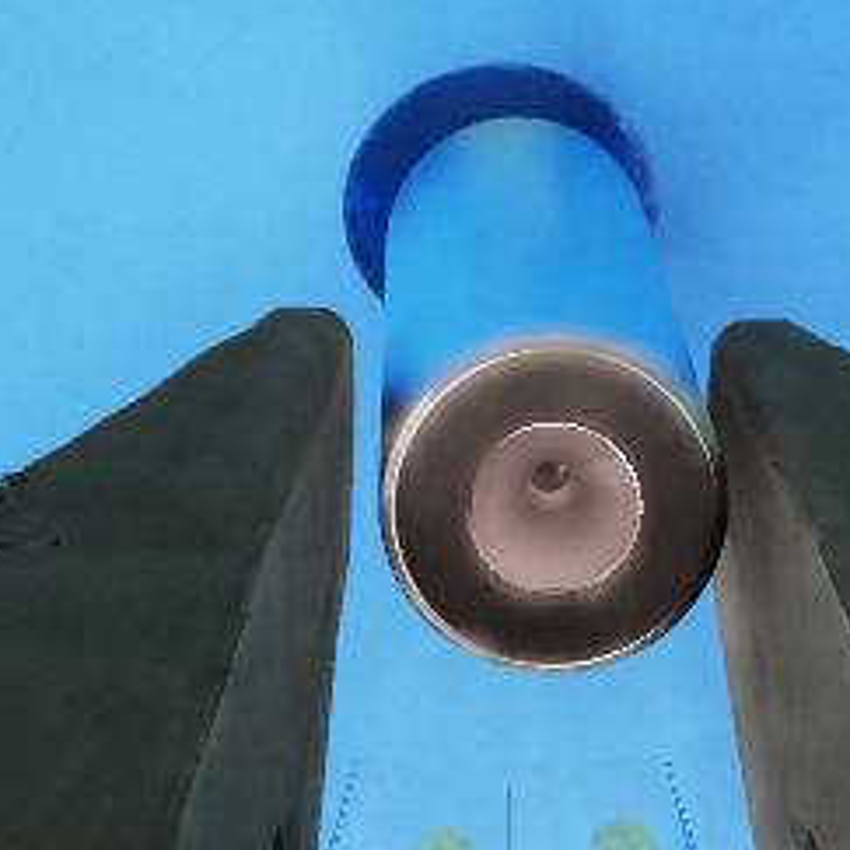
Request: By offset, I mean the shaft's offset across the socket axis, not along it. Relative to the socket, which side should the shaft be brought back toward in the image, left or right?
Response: Left

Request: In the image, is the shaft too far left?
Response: No

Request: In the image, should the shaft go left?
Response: Yes

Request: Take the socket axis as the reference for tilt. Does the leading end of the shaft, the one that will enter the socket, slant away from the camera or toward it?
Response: away

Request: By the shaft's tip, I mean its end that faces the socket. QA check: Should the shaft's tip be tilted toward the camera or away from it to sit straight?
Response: The tip should be tilted 14° toward the camera.
